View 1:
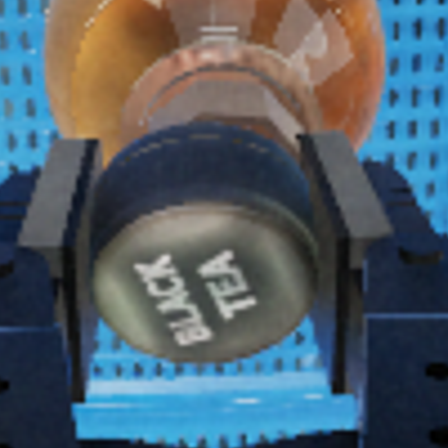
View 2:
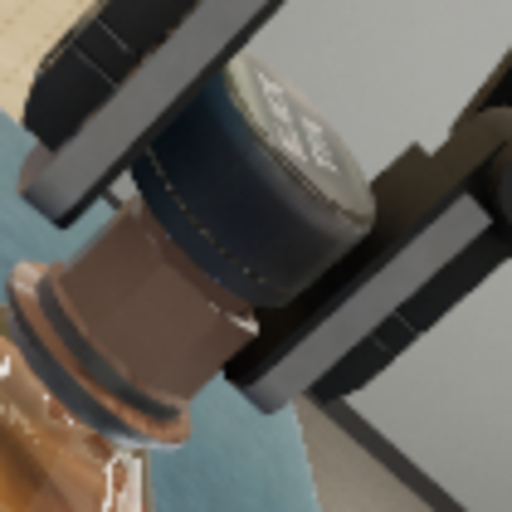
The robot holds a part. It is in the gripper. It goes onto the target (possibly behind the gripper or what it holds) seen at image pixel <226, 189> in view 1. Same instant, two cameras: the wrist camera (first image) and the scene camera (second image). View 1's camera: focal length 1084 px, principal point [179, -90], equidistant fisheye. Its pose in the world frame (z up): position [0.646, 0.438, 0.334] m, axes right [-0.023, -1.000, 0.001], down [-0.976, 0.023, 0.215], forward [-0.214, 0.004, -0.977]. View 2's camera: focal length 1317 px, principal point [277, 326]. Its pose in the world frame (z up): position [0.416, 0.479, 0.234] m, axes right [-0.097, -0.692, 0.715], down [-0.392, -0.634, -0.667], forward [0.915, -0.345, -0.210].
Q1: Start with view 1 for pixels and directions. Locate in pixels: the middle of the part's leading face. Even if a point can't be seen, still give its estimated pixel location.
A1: [201, 211]

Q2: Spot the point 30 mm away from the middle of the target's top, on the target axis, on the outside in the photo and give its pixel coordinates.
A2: [236, 305]

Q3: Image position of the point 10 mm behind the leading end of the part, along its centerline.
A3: [203, 259]

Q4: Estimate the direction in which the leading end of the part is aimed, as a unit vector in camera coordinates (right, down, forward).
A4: [-0.01, -0.39, 0.92]

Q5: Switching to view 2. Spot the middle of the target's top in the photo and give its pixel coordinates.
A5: [196, 262]

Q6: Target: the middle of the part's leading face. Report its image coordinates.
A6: [208, 214]

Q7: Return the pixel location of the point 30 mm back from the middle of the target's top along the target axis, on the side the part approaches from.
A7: [366, 99]

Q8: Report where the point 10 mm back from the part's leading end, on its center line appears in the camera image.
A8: [265, 164]

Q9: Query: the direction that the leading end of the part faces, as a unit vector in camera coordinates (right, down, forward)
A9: [-0.72, 0.58, 0.37]

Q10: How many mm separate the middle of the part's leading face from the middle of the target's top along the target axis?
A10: 6 mm

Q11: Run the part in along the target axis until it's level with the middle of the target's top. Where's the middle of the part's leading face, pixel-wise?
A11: [177, 245]

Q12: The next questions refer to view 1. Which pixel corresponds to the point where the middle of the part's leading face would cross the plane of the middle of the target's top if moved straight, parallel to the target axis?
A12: [200, 192]

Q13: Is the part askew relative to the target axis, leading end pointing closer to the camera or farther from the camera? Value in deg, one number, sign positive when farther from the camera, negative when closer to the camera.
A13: -10.3

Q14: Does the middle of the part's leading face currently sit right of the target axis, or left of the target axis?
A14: left

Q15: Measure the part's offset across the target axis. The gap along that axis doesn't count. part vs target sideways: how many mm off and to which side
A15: 4 mm, left

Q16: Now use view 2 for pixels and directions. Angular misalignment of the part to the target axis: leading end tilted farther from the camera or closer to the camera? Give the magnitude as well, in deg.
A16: 9.9° farther

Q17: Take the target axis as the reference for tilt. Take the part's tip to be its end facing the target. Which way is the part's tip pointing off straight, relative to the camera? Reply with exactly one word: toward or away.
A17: away
